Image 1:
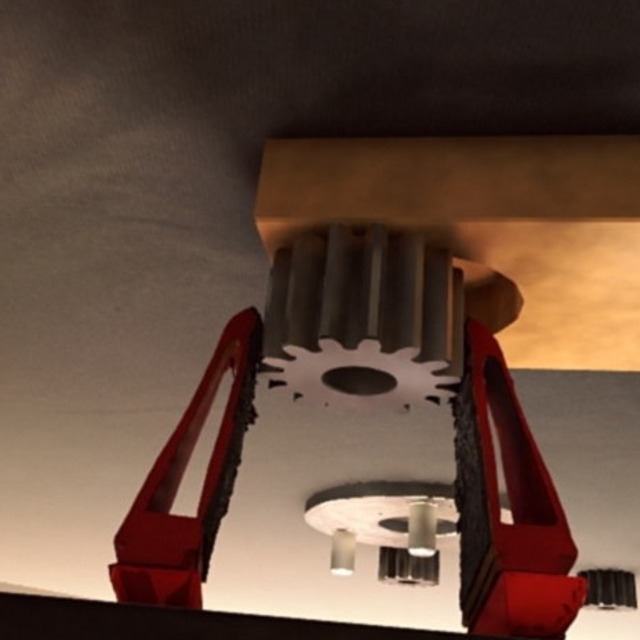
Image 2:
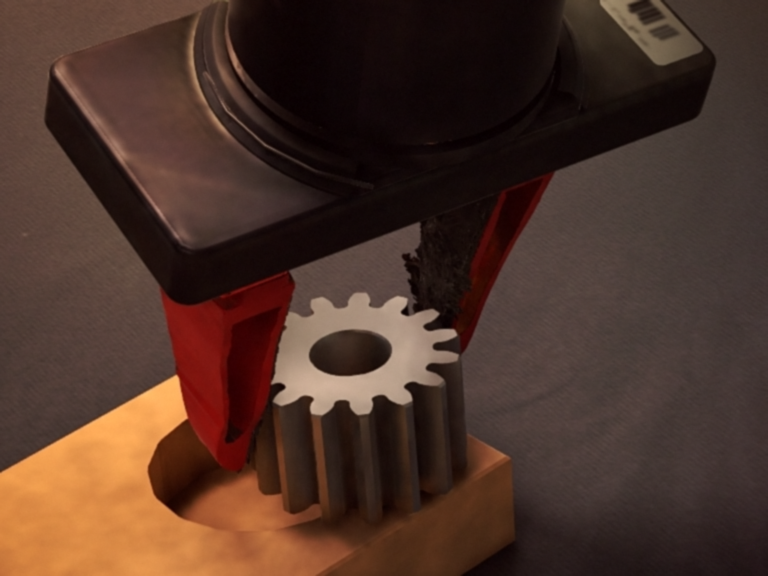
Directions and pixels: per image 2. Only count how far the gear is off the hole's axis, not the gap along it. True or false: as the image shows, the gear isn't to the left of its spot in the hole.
True

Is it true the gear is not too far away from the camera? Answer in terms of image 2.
Yes

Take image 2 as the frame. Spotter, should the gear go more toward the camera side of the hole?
No
